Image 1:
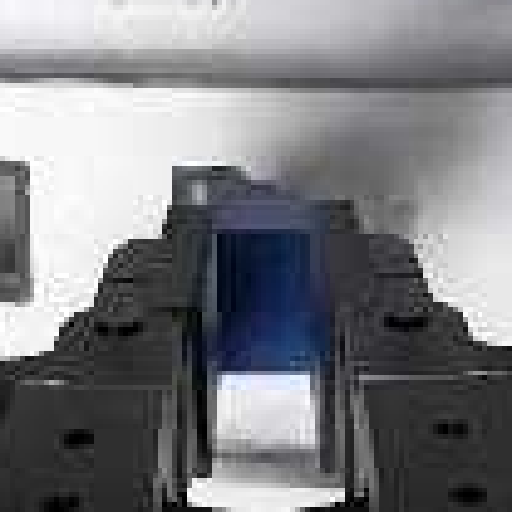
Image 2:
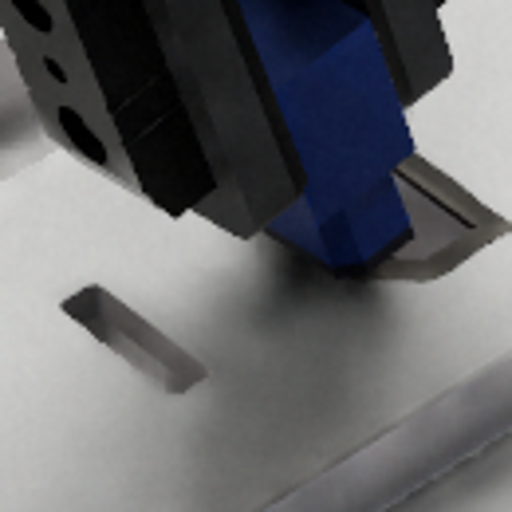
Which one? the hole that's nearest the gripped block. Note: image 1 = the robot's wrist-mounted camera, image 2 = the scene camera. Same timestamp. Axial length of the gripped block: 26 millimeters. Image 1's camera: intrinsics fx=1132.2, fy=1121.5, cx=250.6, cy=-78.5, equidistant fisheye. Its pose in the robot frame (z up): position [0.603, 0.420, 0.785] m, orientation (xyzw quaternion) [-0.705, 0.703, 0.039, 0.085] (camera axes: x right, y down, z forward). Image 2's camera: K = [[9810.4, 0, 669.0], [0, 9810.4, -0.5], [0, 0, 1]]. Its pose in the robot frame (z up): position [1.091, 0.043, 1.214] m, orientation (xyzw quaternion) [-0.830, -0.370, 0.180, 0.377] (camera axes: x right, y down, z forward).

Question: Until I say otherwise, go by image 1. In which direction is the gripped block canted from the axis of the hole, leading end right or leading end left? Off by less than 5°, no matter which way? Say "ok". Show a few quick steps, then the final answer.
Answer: Leading end at [261, 232]
20 mm back along its center line: [262, 285]
If it were straight, that would be at [236, 263]
The difference has a component of 24.9 px right
At about 7.46 px/mm, that's 24.9 / 7.46 = 3.3 mm
Its tail end leans asin(3.3 / 20) = 9° that way, so its leading end points left
Answer: Left

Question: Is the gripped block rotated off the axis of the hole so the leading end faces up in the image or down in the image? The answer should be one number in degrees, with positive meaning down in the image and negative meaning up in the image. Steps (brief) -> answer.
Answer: Leading end at [261, 232]
20 mm back along its center line: [262, 285]
If it were straight, that would be at [236, 263]
The difference has a component of 22.4 px down in the image
At about 7.15 px/mm, that's 22.4 / 7.15 = 3.1 mm
Its tail end leans asin(3.1 / 20) = 9° that way, so its leading end points up in the image
Answer: -9

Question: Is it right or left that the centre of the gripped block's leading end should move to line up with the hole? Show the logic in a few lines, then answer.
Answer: Leading end at [261, 232], hole at [220, 242]
Gap along the axis ≈ 2.8 mm
Pushed straight in, it lands at [264, 229]
Its miss has a component of 44.5 px right
Scale that way ≈ 6.47 px/mm
Offset = 44.5 / 6.47 = 6.9 mm
Answer: Left

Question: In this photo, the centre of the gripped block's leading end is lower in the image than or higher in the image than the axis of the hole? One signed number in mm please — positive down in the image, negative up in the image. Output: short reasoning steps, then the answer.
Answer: Leading end at [261, 232], hole at [220, 242]
Gap along the axis ≈ 2.8 mm
Pushed straight in, it lands at [264, 229]
Its miss has a component of 15.6 px up in the image
Scale that way ≈ 6.28 px/mm
Offset = 15.6 / 6.28 = 2.5 mm
Answer: -2.5
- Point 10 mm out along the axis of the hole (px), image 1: [206, 257]
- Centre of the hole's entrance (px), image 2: [368, 202]
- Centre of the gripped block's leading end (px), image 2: [327, 227]
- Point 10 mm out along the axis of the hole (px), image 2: [364, 119]
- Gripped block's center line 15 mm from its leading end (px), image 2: [282, 106]
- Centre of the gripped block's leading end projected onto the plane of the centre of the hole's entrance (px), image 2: [329, 250]
